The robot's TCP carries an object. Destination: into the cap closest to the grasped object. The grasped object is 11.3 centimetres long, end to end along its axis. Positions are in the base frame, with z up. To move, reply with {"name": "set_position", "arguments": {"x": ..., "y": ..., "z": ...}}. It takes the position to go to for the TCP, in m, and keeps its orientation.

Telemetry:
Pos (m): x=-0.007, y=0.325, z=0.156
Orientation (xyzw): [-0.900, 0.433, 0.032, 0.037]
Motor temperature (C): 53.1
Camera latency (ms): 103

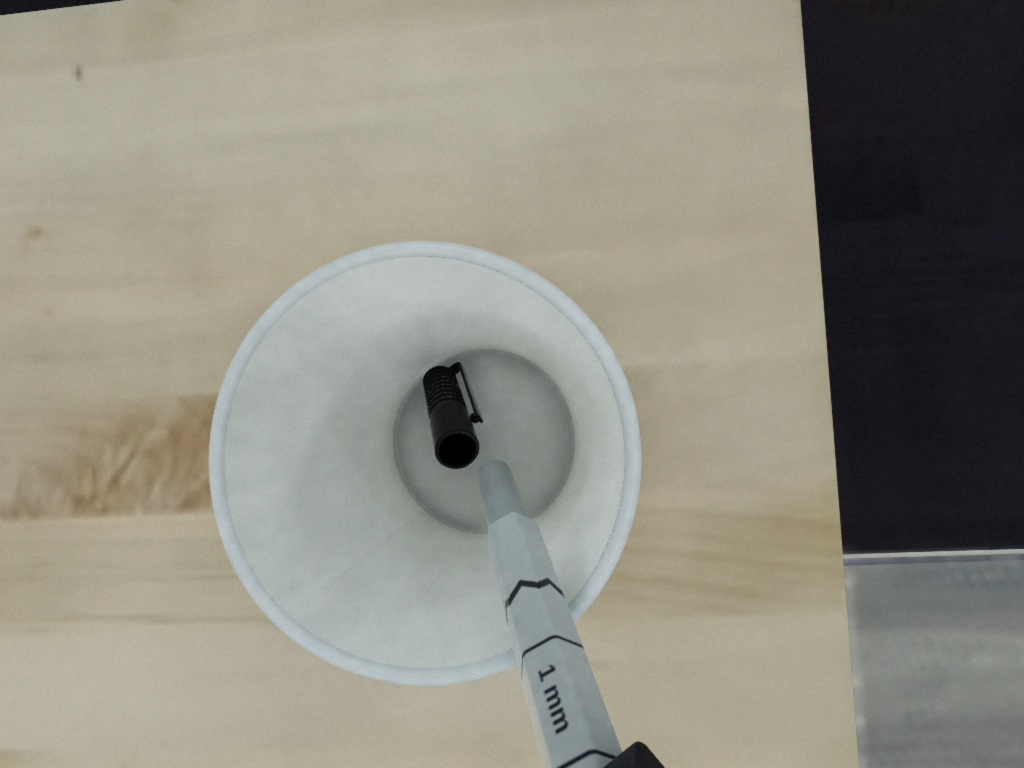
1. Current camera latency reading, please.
103 ms
